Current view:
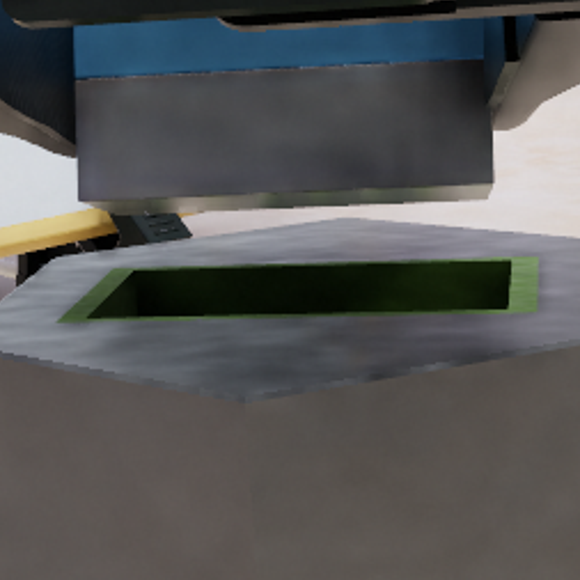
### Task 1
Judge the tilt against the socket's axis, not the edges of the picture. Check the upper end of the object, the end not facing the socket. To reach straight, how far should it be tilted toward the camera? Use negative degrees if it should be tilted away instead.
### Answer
15°
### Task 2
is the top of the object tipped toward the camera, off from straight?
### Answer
no
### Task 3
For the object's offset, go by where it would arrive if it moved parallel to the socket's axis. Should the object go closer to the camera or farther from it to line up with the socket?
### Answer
Closer
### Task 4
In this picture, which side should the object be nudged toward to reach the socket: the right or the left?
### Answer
It should be nudged toward the right.
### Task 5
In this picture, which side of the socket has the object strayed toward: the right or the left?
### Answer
It has strayed toward the left.
